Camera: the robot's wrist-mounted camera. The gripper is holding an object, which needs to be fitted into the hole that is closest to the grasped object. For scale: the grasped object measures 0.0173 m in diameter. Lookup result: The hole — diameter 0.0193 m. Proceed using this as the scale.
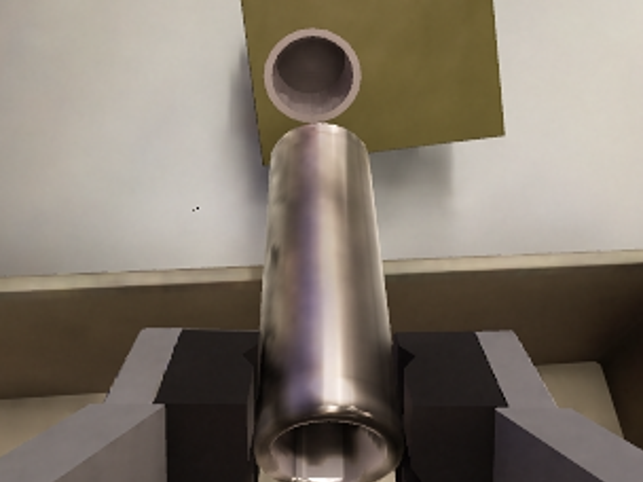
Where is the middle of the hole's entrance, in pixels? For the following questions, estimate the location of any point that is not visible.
[312, 76]
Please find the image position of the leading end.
[319, 158]
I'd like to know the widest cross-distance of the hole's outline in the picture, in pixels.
82
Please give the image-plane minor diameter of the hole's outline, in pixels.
79
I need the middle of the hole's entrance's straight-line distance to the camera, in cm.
15.7 cm
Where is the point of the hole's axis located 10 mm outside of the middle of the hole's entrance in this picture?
[313, 83]
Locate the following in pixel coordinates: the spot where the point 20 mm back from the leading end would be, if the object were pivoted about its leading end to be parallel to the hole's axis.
[324, 198]
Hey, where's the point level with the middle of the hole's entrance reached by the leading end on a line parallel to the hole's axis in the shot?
[314, 108]
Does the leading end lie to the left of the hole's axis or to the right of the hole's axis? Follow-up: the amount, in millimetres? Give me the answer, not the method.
0 mm
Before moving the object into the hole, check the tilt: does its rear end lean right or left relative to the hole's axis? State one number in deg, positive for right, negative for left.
-1
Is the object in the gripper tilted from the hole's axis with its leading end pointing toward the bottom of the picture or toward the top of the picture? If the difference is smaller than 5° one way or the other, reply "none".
Up
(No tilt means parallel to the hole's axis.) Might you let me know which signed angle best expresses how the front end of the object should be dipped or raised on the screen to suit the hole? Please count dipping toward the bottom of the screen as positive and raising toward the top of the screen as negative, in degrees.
+25°
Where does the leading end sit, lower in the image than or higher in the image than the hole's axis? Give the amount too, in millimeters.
8 mm lower
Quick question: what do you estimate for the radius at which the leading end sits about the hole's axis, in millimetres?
8
